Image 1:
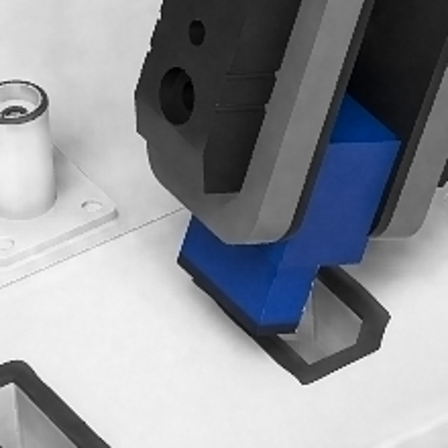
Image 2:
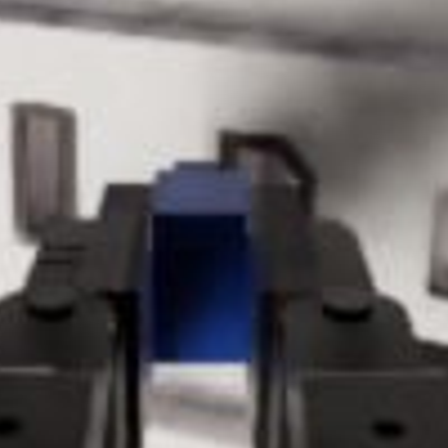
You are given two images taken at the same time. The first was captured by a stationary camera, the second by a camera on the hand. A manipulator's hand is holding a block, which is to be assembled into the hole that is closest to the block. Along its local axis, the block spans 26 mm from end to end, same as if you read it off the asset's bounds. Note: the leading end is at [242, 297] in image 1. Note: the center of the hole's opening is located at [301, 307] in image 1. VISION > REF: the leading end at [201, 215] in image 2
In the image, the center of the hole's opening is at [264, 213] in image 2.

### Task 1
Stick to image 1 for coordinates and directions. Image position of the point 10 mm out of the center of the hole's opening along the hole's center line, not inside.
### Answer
[298, 240]

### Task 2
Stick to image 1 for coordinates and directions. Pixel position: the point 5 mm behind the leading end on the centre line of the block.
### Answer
[254, 259]

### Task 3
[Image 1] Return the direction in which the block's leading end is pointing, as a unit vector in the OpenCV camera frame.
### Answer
[-0.28, 0.87, 0.39]

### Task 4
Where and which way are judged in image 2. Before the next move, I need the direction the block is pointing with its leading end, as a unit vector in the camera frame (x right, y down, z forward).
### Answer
[0.03, -0.18, 0.98]

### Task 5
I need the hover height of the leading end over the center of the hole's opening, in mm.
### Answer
5.2

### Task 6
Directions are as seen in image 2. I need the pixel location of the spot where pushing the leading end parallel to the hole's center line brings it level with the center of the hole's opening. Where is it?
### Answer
[215, 203]

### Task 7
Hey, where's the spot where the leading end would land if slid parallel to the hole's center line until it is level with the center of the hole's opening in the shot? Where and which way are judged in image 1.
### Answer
[244, 331]

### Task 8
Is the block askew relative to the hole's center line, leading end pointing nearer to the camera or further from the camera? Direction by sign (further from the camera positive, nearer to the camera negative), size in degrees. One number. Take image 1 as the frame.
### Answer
-12.5

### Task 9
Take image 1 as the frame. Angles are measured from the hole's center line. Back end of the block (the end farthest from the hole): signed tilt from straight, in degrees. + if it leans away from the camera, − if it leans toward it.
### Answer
12.5°

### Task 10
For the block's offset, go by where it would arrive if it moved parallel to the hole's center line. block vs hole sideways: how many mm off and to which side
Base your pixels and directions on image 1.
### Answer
6.7 mm, left

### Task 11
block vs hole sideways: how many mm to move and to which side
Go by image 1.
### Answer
6.7 mm, right

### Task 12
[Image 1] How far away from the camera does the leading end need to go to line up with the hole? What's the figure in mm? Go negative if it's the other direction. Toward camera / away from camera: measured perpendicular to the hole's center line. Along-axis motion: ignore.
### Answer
3.8

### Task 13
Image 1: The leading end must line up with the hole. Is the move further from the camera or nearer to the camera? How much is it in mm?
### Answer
3.8 mm further

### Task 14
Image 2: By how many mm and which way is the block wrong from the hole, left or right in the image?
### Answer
7.7 mm left

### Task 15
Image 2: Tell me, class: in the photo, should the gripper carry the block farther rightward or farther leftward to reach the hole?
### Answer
It should carry it farther rightward.
